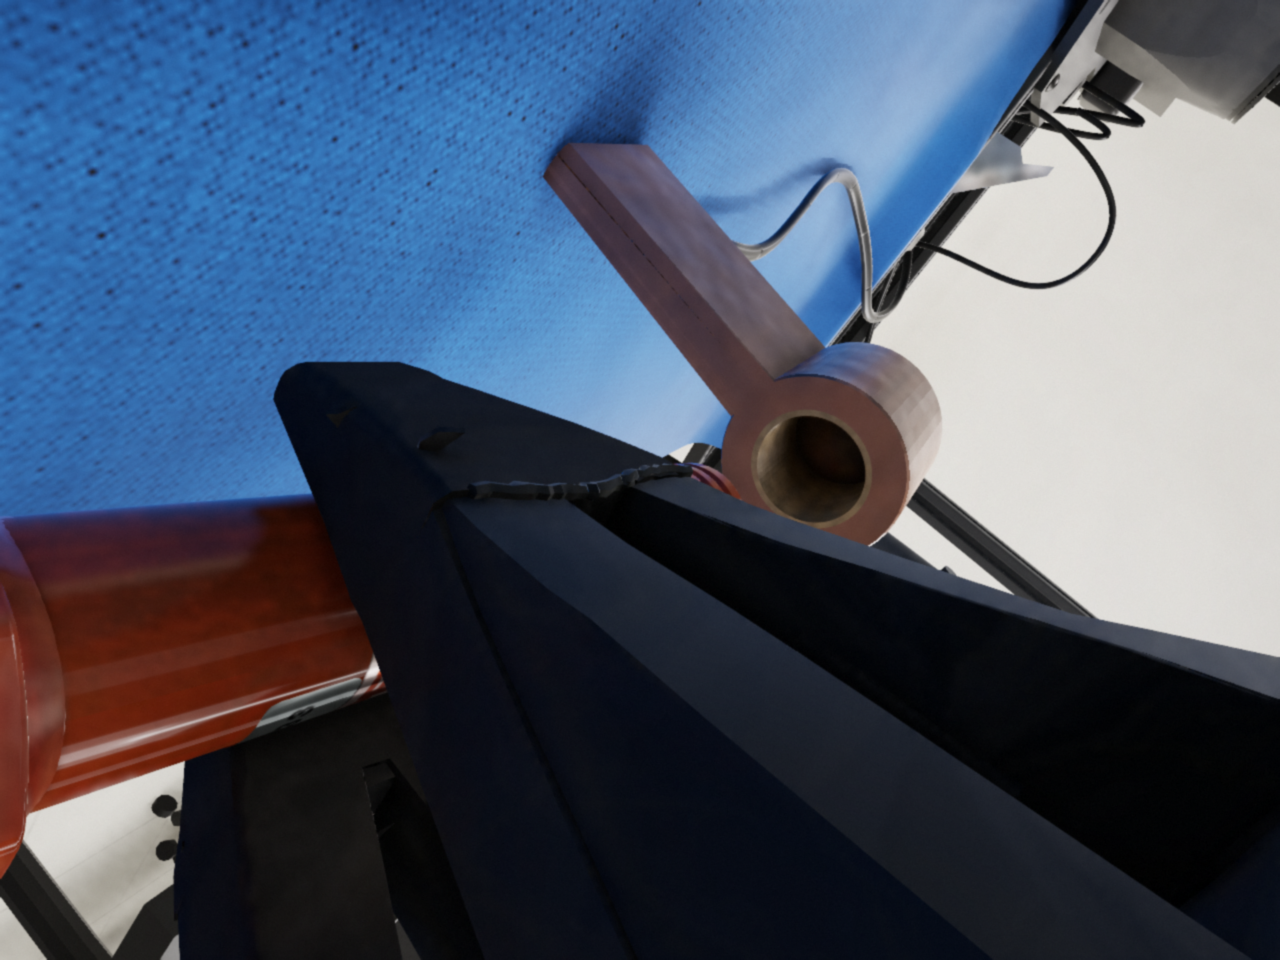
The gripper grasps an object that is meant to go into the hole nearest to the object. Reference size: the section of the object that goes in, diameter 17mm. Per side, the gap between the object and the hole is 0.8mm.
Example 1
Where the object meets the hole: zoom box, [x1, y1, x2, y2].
[670, 280, 1000, 610]
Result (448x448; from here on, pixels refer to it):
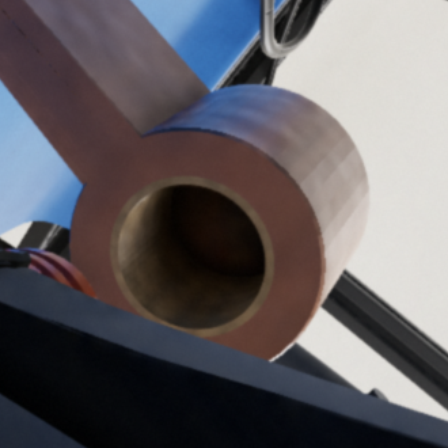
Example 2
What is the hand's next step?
Tilt the object's back end 5° right and 14° down in the image, pivoting on its leading end. Shift the object 6.4 mm right and 1.4 mm down in the image. Then slide it straight in.
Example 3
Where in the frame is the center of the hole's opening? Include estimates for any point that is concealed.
[189, 258]
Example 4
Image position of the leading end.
[32, 330]
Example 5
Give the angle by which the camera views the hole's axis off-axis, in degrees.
24°
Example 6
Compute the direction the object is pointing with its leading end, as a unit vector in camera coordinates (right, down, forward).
[0.52, -0.05, 0.85]
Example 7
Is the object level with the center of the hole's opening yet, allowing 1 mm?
no
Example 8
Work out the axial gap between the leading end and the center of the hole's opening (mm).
32.9 mm
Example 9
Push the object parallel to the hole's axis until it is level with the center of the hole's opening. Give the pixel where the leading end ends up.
[140, 240]
